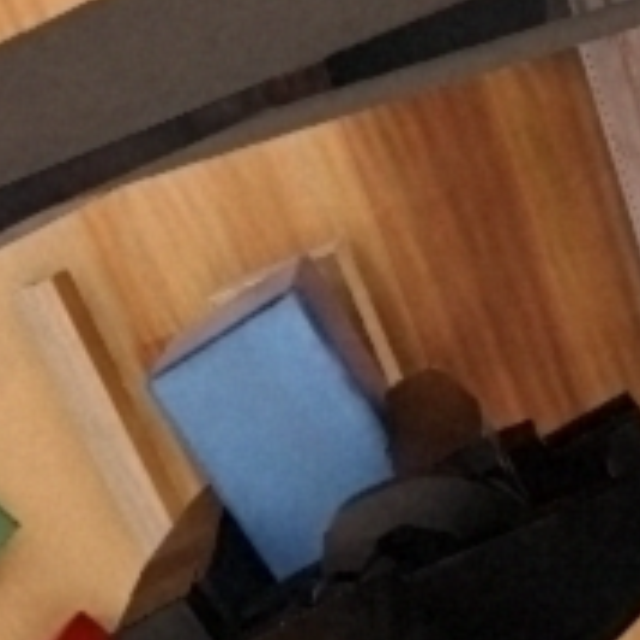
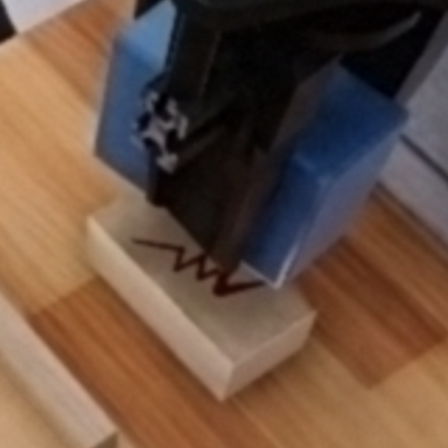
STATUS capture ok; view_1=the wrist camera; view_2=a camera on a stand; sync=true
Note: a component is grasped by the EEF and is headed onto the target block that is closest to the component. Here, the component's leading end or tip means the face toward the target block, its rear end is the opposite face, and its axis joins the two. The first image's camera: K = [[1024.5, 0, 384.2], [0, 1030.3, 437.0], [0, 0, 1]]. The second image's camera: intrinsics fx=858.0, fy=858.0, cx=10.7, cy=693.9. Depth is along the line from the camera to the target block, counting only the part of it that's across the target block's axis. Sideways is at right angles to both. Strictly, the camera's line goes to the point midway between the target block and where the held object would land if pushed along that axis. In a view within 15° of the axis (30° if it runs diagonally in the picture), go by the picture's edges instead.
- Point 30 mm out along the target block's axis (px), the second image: (223, 160)
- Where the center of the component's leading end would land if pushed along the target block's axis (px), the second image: (206, 251)
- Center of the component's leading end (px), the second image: (220, 191)
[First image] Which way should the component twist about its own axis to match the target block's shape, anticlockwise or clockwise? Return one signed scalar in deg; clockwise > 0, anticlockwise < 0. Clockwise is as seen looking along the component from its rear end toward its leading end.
9
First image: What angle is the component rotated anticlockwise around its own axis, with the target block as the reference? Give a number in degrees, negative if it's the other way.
9
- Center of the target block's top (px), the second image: (200, 260)
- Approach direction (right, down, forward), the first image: [0.09, -0.35, 0.93]
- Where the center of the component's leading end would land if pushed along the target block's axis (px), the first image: (338, 397)
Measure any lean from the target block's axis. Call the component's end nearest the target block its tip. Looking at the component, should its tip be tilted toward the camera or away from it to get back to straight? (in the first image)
toward
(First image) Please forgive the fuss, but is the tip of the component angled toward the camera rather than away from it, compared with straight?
No
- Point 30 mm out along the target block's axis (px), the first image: (303, 463)
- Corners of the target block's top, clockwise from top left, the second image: (86, 215), (170, 162), (320, 308), (233, 367)
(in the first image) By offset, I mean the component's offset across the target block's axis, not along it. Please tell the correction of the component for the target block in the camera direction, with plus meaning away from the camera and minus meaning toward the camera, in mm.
+3.3 mm
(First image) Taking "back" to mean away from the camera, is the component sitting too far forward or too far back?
too far forward
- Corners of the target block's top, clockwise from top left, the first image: (203, 299), (333, 246), (445, 512), (322, 554)
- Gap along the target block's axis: 18.6 mm
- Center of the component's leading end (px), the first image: (325, 428)
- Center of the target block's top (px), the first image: (327, 408)
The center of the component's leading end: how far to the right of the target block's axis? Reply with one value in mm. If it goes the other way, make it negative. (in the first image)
1.2
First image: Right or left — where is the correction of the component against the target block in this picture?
Left
